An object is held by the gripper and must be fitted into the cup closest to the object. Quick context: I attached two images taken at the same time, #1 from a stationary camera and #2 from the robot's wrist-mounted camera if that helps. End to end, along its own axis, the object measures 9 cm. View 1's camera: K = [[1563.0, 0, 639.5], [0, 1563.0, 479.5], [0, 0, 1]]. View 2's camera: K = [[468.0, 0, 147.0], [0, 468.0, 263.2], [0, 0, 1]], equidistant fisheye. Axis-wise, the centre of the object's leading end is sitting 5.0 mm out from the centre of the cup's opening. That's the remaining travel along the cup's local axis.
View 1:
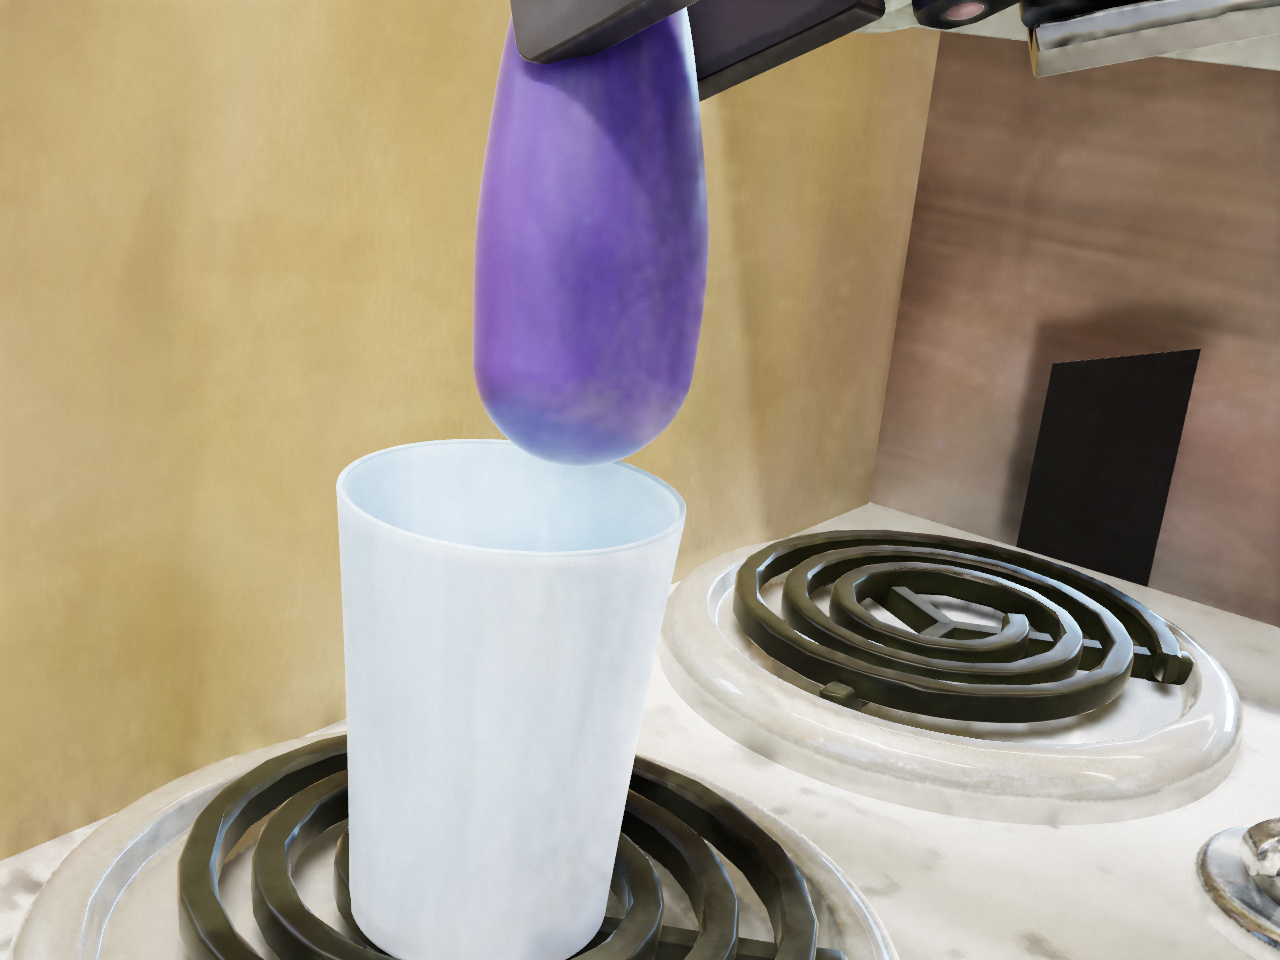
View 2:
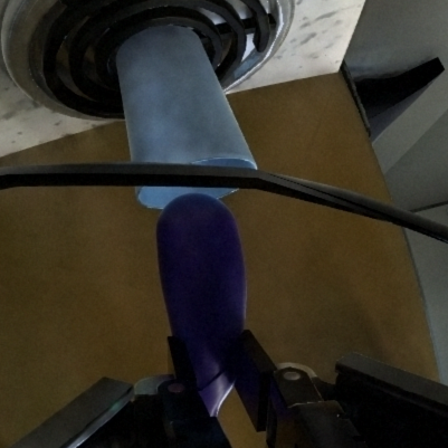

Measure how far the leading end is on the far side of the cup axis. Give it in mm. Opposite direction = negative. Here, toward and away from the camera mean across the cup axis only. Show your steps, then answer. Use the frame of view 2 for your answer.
View 2: leading end at [190, 193], cup at [197, 185]
View 1: leading end at [577, 466], cup at [514, 491]
Let g be the gap along the axis, d the offset away from view 2's camera, and s the offset to the right in view 2
s ≈ -3.3 mm
In view 2 it looks 2.0 mm out along the axis: 0.94 g + 0.33 d = 2.0
In view 1 it looks 8.4 mm across the axis (right is positive): -0.8 d - 0.6 s = 8.4
Solving: g = 4.9 mm, d = -8.0 mm
Final answer: -8.0
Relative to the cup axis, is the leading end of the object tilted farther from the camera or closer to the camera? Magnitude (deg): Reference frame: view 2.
Closer, 9°
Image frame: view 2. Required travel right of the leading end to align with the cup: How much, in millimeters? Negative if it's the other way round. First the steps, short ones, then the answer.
Leading end at [190, 193], cup at [197, 185]
Gap along the axis ≈ 5.0 mm
Pushed straight in, it lands at [187, 180]
Its miss has a component of 8.6 px left
Scale that way ≈ 2.62 px/mm
Offset = 8.6 / 2.62 = 3.3 mm
Final answer: 3.3
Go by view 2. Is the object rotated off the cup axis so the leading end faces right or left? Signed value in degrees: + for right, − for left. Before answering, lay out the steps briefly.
Leading end at [190, 193]
50 mm back along its center line: [207, 327]
If it were straight, that would be at [224, 325]
The difference has a component of 17.7 px left
At about 2.79 px/mm, that's 17.7 / 2.79 = 6.3 mm
Its tail end leans asin(6.3 / 50) = 7° that way, so its leading end points right
Final answer: 7
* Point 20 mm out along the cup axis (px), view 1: [525, 351]
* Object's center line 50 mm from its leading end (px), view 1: [591, 94]
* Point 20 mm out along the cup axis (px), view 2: [210, 233]
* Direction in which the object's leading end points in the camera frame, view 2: [-0.12, -0.99, 0.03]
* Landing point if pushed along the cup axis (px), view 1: [574, 501]
